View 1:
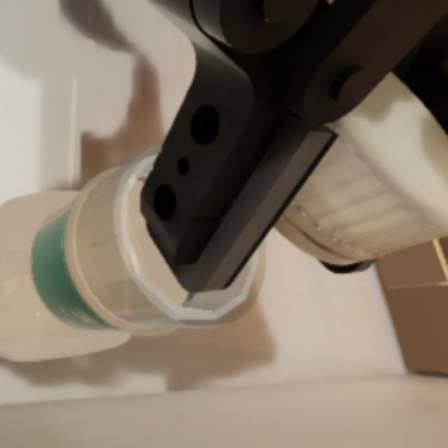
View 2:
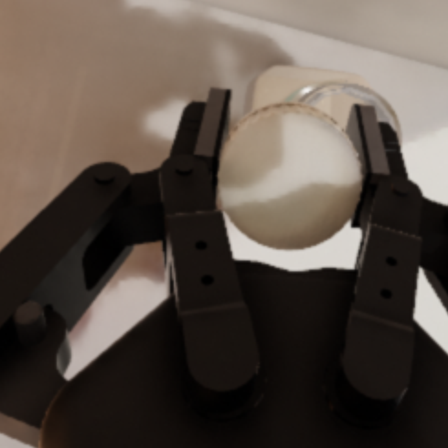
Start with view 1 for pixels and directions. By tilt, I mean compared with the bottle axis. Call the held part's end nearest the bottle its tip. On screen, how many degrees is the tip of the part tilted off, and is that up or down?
6°, down

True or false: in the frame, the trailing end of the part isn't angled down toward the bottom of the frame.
True

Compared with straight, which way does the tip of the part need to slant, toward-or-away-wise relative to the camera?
Away from the camera

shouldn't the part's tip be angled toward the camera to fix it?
no

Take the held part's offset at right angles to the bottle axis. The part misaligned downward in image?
No

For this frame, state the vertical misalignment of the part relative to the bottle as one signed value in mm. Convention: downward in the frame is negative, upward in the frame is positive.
+4.1 mm

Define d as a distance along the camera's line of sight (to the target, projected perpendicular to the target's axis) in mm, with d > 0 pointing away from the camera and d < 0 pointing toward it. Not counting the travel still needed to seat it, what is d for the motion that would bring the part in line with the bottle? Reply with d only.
-21.8
